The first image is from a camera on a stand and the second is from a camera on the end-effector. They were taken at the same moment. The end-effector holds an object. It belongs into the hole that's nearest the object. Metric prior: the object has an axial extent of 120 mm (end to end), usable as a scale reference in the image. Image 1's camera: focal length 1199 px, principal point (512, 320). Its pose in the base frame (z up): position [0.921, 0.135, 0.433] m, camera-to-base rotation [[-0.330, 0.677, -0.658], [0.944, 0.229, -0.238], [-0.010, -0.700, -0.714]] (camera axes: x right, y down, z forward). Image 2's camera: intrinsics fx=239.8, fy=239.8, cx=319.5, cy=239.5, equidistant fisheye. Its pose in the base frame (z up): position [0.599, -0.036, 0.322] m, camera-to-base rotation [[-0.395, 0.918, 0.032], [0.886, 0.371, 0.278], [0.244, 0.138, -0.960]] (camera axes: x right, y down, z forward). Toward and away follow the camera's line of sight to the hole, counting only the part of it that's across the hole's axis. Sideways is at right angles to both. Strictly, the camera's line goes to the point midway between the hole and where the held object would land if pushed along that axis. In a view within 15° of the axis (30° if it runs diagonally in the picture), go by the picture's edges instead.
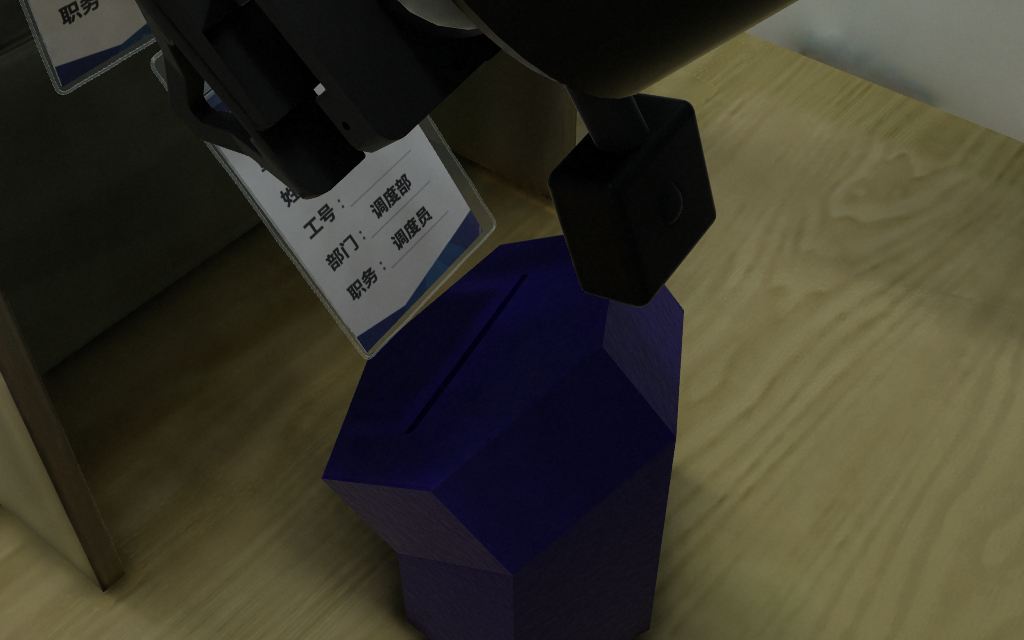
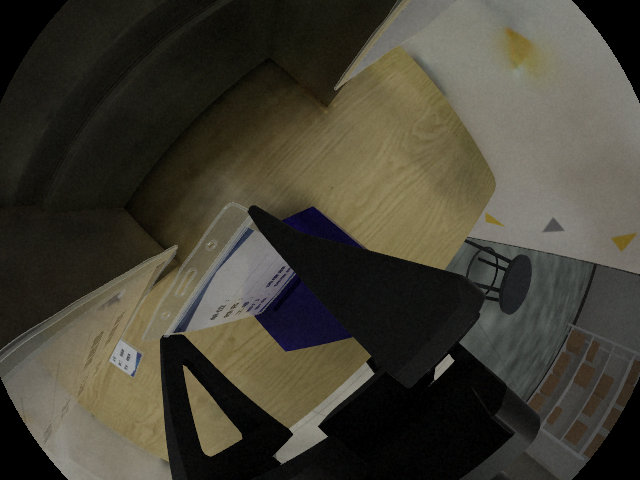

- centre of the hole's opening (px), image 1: (469, 351)
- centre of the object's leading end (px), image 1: (436, 292)
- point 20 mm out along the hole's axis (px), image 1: (435, 312)
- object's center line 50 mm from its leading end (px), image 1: (359, 177)
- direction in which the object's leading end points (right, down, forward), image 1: [0.49, 0.76, 0.43]
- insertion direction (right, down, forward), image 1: [0.59, 0.69, 0.42]
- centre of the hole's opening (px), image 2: (298, 281)
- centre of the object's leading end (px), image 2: (289, 281)
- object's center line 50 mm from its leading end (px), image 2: (260, 282)
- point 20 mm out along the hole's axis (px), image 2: (287, 282)
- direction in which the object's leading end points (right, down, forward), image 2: [0.24, 0.15, 0.96]
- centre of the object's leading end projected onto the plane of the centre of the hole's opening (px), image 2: (302, 280)
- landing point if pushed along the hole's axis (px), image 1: (479, 342)
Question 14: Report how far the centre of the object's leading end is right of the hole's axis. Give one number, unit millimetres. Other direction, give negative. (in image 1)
4.7
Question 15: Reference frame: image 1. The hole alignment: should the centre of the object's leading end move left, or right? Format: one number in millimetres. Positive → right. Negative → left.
-4.7
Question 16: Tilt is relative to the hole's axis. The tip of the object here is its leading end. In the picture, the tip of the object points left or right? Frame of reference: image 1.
left
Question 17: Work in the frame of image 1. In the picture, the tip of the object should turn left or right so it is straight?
right
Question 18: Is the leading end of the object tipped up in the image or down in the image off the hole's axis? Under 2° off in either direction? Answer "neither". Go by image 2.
neither
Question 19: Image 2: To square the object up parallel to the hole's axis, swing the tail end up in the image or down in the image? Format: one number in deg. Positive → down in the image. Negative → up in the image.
1
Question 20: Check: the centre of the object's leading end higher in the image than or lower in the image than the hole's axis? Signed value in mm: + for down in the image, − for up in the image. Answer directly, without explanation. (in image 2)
-1.0
